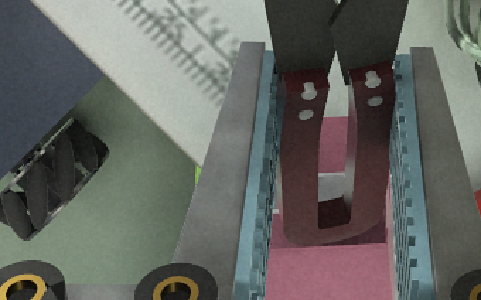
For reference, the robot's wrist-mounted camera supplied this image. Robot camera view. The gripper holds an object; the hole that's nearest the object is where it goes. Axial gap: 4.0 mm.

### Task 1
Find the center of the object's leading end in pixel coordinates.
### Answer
x=330, y=228
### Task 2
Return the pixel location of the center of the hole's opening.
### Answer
x=306, y=192
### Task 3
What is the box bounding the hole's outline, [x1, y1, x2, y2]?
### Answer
[256, 174, 354, 210]
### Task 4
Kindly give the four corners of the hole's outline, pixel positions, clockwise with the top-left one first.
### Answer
x=258, y=179, x=354, y=174, x=354, y=205, x=256, y=210
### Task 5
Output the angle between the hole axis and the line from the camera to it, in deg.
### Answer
33
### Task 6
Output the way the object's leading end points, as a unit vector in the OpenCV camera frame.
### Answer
[-0.05, 0.62, 0.78]
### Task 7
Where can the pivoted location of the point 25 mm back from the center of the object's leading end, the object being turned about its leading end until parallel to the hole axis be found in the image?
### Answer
x=319, y=170
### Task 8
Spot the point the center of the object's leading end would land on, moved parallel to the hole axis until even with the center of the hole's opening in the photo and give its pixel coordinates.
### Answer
x=331, y=236
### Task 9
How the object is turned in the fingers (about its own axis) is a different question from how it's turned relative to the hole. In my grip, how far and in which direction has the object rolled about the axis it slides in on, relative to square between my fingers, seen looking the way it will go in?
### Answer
14° counterclockwise
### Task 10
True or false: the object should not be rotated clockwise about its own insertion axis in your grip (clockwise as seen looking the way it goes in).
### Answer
False
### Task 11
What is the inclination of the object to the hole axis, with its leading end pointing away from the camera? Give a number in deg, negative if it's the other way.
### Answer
6
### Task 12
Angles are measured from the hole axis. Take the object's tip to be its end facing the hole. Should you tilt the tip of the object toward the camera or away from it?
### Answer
toward
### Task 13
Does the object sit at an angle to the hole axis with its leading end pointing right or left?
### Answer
left
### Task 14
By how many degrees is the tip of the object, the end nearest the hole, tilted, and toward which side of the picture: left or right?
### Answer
5° to the left
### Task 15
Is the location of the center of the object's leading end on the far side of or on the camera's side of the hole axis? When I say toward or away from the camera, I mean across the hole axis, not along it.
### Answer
camera's side
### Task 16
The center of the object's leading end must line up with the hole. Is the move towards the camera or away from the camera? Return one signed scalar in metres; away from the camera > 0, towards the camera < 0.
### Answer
0.0140
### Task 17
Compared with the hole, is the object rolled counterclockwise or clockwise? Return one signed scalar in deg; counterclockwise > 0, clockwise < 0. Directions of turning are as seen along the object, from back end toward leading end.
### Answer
13
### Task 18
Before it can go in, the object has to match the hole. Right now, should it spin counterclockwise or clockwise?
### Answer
clockwise
